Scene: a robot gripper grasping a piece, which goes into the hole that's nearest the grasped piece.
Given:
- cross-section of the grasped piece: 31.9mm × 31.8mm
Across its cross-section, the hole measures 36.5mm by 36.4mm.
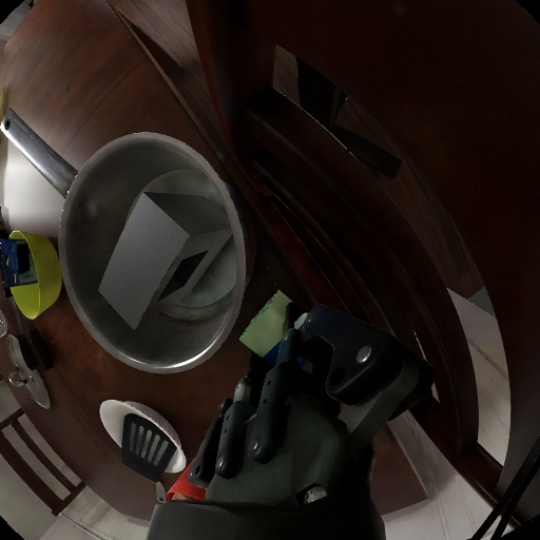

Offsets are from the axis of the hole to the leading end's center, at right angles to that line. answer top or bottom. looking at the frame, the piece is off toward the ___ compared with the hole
top
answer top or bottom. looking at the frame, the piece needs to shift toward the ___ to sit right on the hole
bottom
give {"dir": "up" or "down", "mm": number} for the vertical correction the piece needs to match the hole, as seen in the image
{"dir": "down", "mm": 13.9}
